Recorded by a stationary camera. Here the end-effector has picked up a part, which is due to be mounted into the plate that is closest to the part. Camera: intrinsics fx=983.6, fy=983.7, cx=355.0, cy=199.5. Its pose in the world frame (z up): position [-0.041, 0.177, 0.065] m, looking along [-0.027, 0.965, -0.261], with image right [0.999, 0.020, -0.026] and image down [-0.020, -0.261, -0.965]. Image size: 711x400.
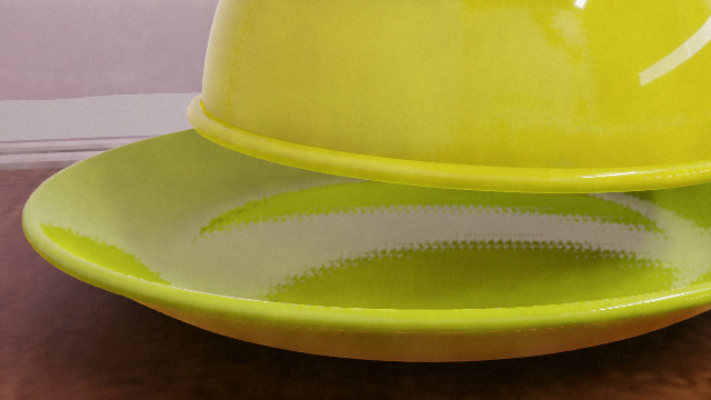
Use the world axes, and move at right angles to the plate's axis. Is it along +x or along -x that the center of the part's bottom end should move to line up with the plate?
-x
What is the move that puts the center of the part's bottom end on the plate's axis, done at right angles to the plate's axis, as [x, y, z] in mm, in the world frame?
[-9.6, -8.6, 0.0]
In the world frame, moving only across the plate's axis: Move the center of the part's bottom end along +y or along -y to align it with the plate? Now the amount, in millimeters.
8.6 mm -y
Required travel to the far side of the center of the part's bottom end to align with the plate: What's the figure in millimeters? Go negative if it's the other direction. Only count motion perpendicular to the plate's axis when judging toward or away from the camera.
-9.2
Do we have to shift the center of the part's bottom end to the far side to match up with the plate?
No
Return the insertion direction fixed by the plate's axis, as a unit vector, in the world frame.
[0.00, 0.00, -1.00]
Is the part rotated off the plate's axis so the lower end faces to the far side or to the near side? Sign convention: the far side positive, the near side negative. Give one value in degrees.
-0.6
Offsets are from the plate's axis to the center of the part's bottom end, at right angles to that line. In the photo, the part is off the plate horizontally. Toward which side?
The right side
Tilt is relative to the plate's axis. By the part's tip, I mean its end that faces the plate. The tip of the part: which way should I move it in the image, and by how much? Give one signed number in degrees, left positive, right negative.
-3.7°
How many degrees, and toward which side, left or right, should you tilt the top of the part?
3.7 degrees, left
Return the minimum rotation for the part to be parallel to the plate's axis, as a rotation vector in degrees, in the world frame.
[0, -4, 0]
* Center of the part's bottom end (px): (469, 124)
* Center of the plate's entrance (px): (425, 171)
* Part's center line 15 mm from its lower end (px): (474, 52)
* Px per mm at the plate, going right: 5.0
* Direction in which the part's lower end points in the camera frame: [-0.04, 0.97, 0.26]
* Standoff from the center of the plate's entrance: 7.7 mm
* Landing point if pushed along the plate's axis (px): (469, 160)
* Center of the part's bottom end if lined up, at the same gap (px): (425, 134)
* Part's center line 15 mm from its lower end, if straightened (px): (469, 52)
